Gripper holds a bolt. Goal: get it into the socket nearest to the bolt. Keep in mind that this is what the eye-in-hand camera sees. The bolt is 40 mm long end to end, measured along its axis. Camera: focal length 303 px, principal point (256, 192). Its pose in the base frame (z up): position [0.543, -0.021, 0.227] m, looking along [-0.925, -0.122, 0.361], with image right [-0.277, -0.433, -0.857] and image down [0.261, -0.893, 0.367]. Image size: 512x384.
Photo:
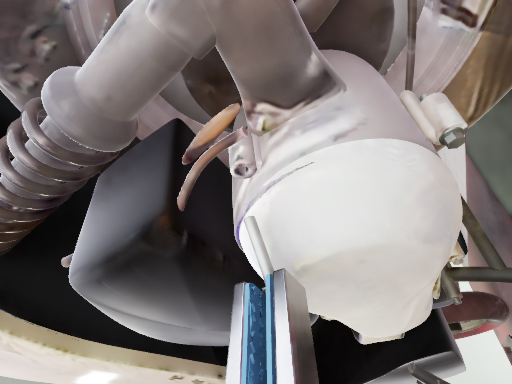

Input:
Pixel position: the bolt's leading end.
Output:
(248, 217)
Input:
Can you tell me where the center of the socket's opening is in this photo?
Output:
(243, 171)
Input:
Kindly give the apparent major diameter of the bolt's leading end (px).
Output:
12 px
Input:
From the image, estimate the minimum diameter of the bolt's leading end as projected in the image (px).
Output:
3 px
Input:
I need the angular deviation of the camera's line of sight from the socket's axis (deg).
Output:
49°
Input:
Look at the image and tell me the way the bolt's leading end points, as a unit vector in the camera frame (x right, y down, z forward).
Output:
[-0.33, -0.89, 0.33]
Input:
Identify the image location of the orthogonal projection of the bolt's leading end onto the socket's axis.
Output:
(247, 216)
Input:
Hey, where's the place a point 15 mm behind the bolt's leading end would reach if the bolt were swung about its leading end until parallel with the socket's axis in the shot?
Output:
(251, 244)
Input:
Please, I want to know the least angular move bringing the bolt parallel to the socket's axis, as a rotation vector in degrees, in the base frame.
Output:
[-3, -3, 21]
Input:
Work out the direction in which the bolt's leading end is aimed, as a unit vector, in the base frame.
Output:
[-0.44, 0.89, 0.08]
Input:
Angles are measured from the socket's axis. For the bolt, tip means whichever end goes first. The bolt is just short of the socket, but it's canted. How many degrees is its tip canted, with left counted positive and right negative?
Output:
+14°
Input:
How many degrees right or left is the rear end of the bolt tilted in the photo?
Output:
14° right.
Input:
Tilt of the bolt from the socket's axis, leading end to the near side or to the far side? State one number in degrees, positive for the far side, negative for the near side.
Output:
-17
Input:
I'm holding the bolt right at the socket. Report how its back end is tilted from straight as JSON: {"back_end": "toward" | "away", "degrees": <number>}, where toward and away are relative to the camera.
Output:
{"back_end": "away", "degrees": 17}
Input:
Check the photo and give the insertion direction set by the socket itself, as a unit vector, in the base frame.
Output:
[-0.74, 0.67, 0.00]
